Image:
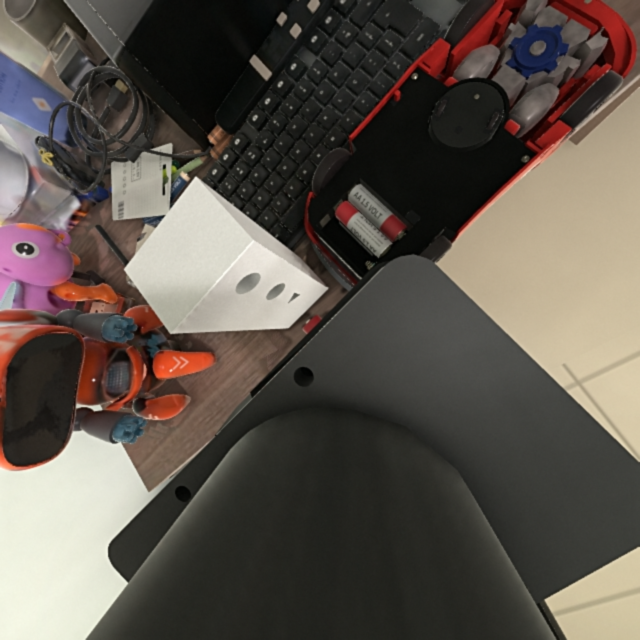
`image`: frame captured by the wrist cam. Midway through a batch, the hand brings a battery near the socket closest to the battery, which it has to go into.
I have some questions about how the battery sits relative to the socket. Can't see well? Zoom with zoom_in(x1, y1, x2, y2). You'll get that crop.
zoom_in(250, 250, 350, 350)
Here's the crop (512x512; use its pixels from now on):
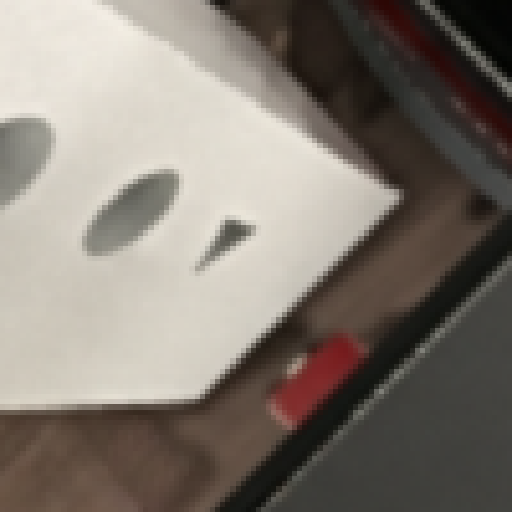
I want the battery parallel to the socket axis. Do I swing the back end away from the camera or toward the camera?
toward
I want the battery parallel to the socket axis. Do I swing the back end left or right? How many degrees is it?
left, 2.3 degrees
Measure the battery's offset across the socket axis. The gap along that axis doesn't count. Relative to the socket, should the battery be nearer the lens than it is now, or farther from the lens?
Nearer
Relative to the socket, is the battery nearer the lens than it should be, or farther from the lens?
Farther
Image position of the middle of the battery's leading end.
(299, 360)
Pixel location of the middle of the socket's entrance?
(132, 214)
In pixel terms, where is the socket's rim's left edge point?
(86, 253)
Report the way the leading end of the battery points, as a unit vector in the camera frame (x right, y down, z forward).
[-0.69, -0.72, 0.07]
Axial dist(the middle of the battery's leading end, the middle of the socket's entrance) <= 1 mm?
no
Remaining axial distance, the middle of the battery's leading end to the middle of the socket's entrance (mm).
28.7 mm
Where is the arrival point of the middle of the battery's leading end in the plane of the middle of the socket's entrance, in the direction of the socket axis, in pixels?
(160, 203)
